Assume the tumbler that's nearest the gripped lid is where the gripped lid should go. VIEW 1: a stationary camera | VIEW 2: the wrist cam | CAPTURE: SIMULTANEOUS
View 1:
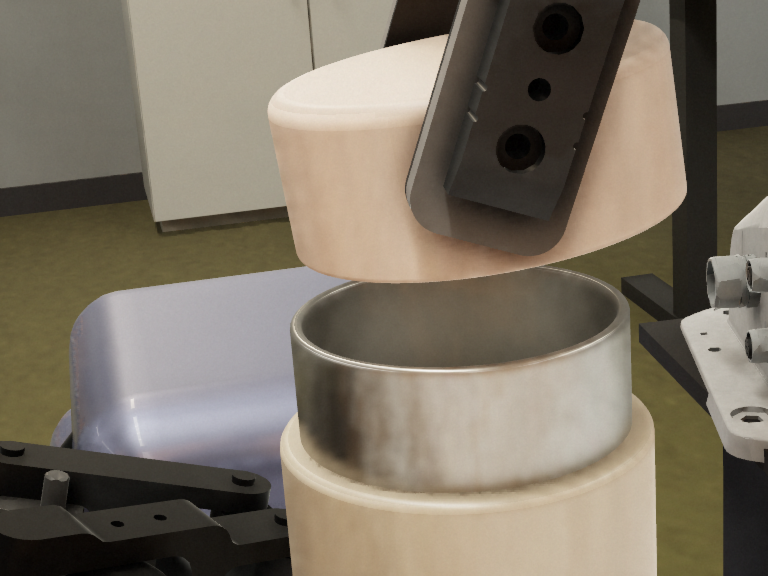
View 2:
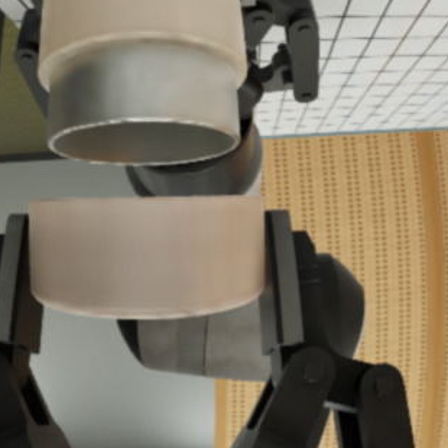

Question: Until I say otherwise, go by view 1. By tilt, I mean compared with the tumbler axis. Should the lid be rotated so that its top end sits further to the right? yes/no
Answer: yes
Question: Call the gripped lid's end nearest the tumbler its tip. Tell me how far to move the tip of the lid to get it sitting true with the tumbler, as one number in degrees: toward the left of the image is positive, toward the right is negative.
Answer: 6°
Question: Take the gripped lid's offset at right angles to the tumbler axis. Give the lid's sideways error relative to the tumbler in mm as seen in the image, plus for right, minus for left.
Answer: +6 mm
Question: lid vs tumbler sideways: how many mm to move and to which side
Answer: 6 mm, left
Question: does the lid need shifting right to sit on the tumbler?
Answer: no
